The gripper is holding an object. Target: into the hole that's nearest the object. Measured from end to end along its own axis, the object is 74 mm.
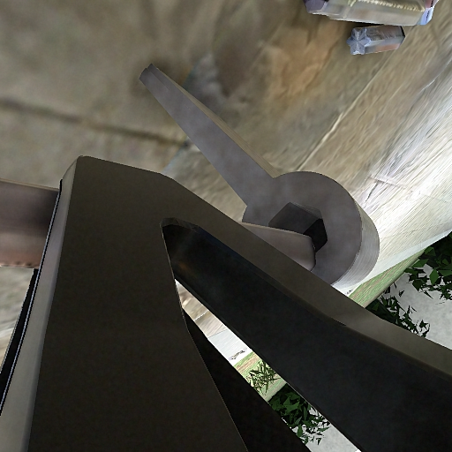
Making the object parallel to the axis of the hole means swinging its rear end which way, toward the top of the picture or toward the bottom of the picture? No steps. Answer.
down
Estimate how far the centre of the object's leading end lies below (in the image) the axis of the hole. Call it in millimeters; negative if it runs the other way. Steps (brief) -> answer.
Leading end at (297, 257), hole at (297, 231)
Gap along the axis ≈ 3.8 mm
Pushed straight in, it lands at (302, 257)
Its miss has a component of 26.1 px toward the bottom of the picture
Scale that way ≈ 4.61 px/mm
Offset = 26.1 / 4.61 = 5.7 mm
Final answer: 5.7
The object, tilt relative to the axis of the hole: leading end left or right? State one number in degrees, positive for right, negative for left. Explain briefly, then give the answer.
Leading end at (297, 257)
50 mm back along its center line: (58, 228)
If it were straight, that would be at (170, 238)
The difference has a component of 133.8 px left
At about 6.96 px/mm, that's 133.8 / 6.96 = 19.2 mm
Its rear end leans asin(19.2 / 50) = 23° that way, so its leading end points right
Final answer: 23
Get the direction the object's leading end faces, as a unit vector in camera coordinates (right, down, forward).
[0.73, 0.12, 0.67]
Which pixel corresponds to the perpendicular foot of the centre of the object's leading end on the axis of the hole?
(292, 230)
